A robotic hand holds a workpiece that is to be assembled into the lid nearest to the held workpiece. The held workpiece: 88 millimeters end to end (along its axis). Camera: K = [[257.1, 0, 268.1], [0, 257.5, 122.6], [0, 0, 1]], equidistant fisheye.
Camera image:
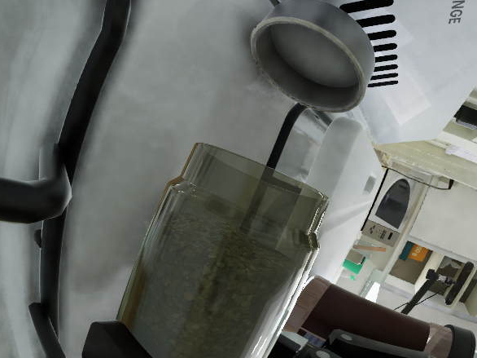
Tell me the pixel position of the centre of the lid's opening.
[303, 71]

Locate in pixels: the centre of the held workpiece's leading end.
[261, 174]

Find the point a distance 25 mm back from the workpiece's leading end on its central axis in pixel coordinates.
[226, 255]

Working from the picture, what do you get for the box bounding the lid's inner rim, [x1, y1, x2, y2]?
[254, 23, 358, 109]

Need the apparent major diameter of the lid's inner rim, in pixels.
116

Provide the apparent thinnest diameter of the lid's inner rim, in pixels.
66

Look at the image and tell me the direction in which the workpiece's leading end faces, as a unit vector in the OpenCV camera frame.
[0.38, -0.88, 0.29]

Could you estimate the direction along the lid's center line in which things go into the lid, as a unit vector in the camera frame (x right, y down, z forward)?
[0.51, -0.79, 0.34]

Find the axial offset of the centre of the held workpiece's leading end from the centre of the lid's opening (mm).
38.9

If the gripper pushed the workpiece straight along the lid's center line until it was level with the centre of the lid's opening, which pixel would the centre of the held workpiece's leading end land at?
[322, 73]

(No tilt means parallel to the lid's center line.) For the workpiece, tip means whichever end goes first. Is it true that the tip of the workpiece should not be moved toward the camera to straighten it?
Yes

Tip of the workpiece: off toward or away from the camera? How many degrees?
Toward, 3.6°

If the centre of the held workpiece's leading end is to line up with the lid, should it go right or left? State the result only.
Left

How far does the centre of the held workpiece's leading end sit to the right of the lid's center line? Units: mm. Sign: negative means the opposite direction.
5.8

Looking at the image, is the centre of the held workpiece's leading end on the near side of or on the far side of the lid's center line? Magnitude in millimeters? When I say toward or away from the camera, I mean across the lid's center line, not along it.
4.7 mm to the near side

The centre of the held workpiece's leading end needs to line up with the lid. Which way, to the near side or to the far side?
Far side

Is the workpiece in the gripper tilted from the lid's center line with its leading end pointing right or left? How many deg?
9.0° left

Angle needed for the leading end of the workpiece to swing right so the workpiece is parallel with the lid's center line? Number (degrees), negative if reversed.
9.0
